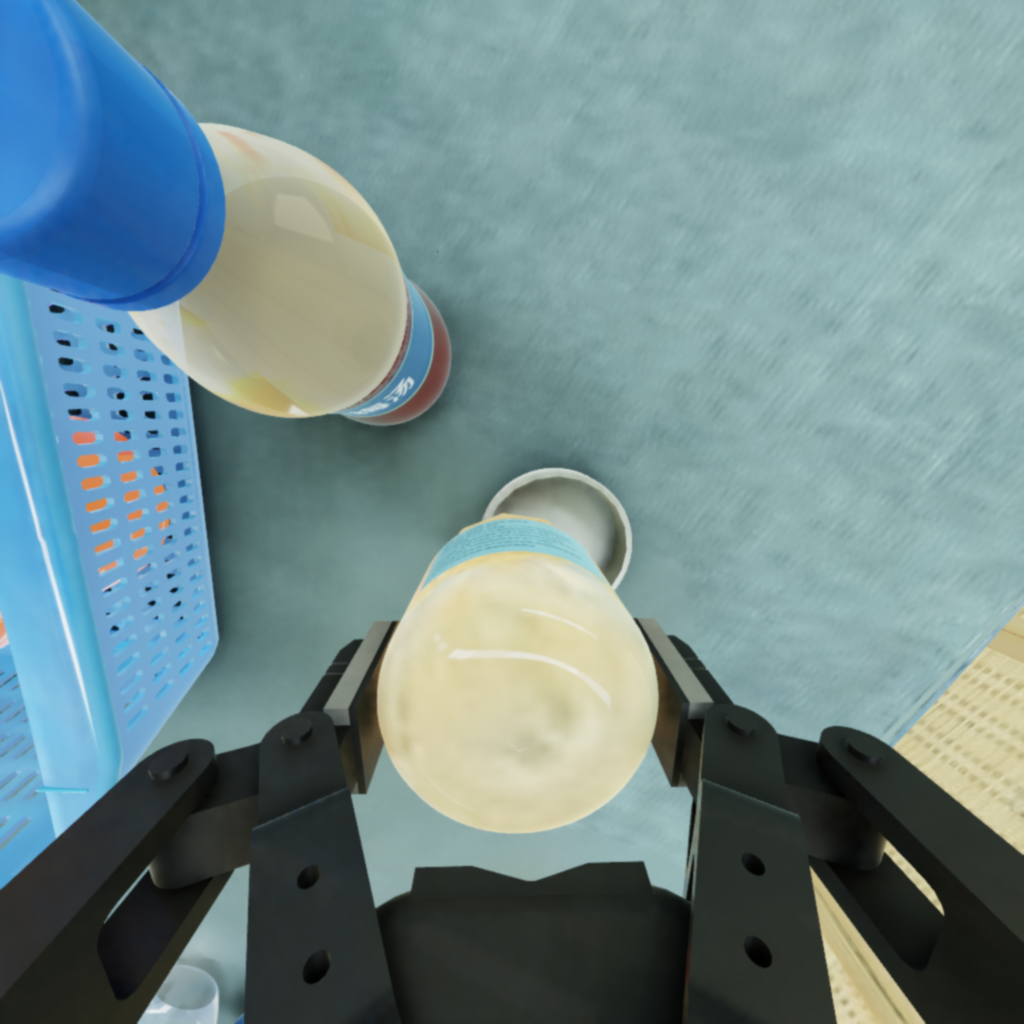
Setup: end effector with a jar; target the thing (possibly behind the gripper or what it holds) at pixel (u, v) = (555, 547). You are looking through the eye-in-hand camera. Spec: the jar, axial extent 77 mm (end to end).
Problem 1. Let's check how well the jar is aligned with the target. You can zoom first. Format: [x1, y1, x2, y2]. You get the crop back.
[260, 350, 720, 810]
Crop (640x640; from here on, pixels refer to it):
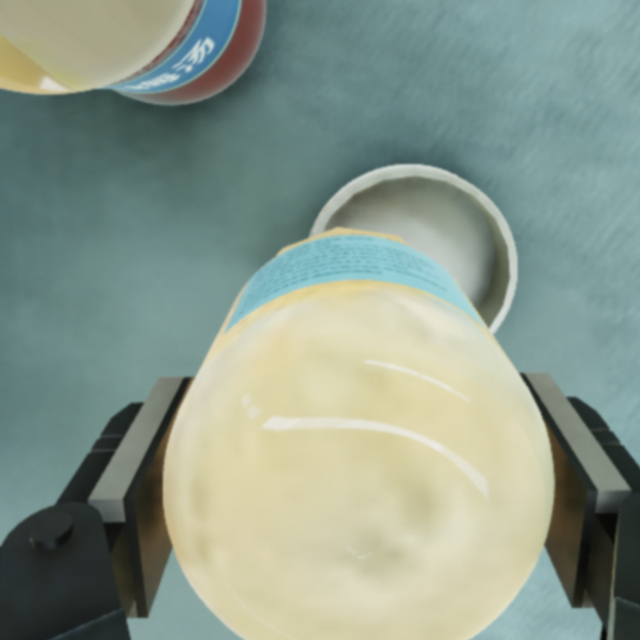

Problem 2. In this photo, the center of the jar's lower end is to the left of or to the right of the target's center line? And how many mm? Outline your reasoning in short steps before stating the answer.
Leading end at [350, 335], target at [410, 275]
Gap along the axis ≈ 24.4 mm
Pushed straight in, it lands at [349, 305]
Its miss has a component of 66.4 px left
Scale that way ≈ 3.08 px/mm
Offset = 66.4 / 3.08 = 21.6 mm
Final answer: 21.6 mm left

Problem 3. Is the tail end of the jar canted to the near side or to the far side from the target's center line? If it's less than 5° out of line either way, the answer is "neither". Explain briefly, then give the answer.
If it were straight, the jar would be seen about 23° from end-on
It's seen about 23° from end-on
Its tail end leans 23 - 23 = 0°
Final answer: neither

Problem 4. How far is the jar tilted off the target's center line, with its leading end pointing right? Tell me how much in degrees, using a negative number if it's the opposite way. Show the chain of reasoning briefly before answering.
Leading end at [350, 335]
50 mm back along its center line: [356, 437]
If it were straight, that would be at [355, 436]
The difference has a component of 1.0 px right
At about 5.07 px/mm, that's 1.0 / 5.07 = 0.2 mm
Its tail end leans asin(0.2 / 50) = 0° that way
Final answer: 0

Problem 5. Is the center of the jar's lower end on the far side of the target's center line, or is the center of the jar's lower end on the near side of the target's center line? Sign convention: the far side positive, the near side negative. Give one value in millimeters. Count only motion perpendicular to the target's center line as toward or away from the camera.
5.8

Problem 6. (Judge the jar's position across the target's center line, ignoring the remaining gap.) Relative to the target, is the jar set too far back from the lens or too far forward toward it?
Too far back from the lens, 5.8 mm.

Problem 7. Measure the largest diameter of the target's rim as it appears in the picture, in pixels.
199

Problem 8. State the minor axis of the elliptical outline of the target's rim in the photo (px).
188

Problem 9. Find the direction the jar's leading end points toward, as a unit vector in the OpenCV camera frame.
[-0.02, -0.21, 0.98]
